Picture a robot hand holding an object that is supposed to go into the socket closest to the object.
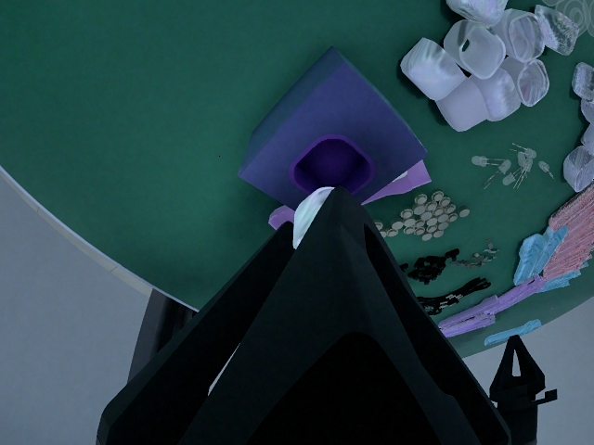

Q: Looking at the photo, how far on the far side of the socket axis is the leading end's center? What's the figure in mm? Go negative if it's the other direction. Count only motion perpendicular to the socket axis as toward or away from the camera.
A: 10
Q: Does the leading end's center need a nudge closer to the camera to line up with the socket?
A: Yes
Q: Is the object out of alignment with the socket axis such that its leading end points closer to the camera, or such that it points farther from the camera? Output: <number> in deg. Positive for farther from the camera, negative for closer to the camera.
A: 0
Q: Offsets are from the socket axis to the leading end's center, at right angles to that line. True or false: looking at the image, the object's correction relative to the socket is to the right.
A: True
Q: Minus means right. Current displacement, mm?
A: 3 mm
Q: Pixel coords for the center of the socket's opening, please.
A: (332,172)
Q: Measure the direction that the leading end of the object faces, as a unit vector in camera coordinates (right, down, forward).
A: [0.01, -0.73, 0.68]
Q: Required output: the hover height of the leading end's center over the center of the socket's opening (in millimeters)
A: 6 mm
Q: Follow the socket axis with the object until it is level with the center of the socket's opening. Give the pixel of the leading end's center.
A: (325,195)
